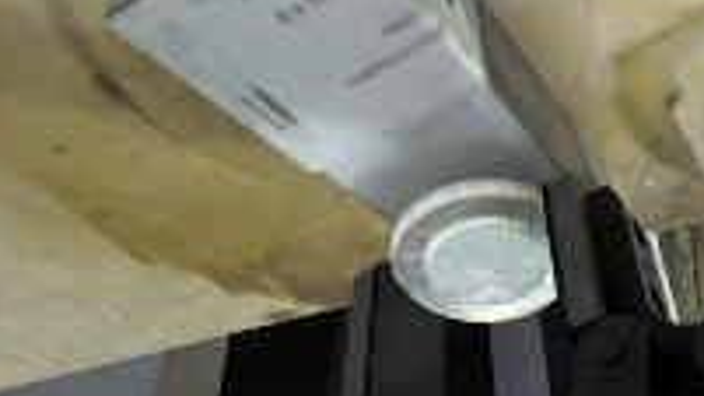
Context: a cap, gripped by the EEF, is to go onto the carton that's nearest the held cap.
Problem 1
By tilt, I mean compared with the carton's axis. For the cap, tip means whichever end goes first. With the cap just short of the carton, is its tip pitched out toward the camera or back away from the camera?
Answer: Back away from the camera
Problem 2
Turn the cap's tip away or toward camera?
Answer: toward
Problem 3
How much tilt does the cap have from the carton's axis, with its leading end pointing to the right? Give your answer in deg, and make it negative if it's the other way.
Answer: 2
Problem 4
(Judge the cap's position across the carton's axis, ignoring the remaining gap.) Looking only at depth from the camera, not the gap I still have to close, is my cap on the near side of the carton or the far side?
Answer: It's on the far side.
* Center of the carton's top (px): x=487, y=209
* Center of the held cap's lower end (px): x=487, y=247
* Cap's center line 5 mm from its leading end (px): x=488, y=264
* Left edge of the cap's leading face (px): x=392, y=253
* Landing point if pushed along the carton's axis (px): x=485, y=221
